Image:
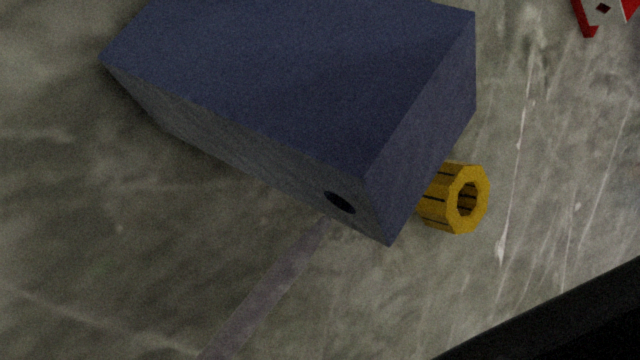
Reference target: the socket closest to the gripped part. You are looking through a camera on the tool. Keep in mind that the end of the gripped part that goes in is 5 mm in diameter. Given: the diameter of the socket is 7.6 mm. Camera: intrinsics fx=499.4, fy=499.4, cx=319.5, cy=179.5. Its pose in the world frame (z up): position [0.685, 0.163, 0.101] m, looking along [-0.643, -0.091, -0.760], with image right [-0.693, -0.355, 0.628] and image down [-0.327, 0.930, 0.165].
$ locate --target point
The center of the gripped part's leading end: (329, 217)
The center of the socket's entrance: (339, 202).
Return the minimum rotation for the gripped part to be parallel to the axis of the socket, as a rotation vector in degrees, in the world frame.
[3, -1, 4]

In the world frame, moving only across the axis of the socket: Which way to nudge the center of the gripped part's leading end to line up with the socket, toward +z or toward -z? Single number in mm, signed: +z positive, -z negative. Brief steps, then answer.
Move to the right ≈ 0.1 mm, along [-0.72, 0.24, 0.65]
Move further from the camera ≈ 1.8 mm, along [-0.62, 0.20, -0.76]
z: 0.1 × 0.65 + 1.8 × -0.76 = -1.3 mm
Final answer: -1.3

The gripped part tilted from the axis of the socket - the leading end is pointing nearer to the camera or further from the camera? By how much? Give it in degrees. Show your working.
If it were straight, the gripped part would be seen about 76° from end-on
It's seen about 76° from end-on
Its tail end leans 76 - 76 = 0°
Final answer: 0 degrees

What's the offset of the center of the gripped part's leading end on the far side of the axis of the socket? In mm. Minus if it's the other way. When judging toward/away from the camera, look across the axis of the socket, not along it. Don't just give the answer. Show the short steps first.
Leading end at (329, 217), socket at (339, 202)
Gap along the axis ≈ 4.1 mm
Pushed straight in, it lands at (340, 200)
Its miss has a component of 2.6 px nearer to the camera
Scale that way ≈ 1.38 px/mm
Offset = 2.6 / 1.38 = 1.9 mm
Final answer: -1.9

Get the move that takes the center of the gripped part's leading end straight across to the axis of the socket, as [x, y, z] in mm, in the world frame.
[-1.2, 0.4, -1.4]

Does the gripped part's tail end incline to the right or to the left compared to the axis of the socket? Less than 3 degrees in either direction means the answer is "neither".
left

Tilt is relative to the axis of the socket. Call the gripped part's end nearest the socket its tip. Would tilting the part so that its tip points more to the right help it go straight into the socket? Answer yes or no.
no
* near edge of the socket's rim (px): (342, 198)
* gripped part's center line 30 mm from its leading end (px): (225, 344)
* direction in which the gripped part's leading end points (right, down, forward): [0.62, -0.73, 0.29]
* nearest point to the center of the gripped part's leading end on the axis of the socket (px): (328, 219)
